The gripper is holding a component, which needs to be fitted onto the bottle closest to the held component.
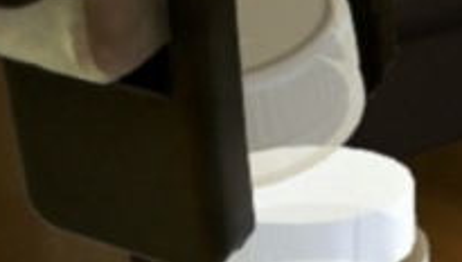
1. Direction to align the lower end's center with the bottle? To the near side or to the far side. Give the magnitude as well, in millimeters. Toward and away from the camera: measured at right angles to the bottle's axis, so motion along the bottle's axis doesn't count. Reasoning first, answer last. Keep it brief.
Lower end at (226, 111), bottle at (304, 181)
Gap along the axis ≈ 6.2 mm
Pushed straight on, it lands at (230, 169)
Its miss has a component of 15.4 px to the far side
Scale that way ≈ 3.46 px/mm
Offset = 15.4 / 3.46 = 4.5 mm
Answer: 4.5 mm to the near side
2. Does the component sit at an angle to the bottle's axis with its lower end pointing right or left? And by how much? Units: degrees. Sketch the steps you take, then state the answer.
Lower end at (226, 111)
10 mm back along its center line: (211, 26)
If it were straight, that would be at (220, 14)
The difference has a component of 9.0 px left
At about 10.36 px/mm, that's 9.0 / 10.36 = 0.9 mm
Its tail end leans asin(0.9 / 10) = 5° that way, so its lower end points right
Answer: 5° right
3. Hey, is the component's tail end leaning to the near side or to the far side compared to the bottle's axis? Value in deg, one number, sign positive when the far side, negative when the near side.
-16
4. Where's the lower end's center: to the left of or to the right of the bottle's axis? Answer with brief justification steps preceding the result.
Lower end at (226, 111), bottle at (304, 181)
Gap along the axis ≈ 6.2 mm
Pushed straight on, it lands at (230, 169)
Its miss has a component of 73.1 px left
Scale that way ≈ 9.99 px/mm
Offset = 73.1 / 9.99 = 7.3 mm
Answer: Left
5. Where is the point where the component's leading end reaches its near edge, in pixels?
(232, 194)
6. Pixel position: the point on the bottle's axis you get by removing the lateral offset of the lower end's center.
(301, 122)
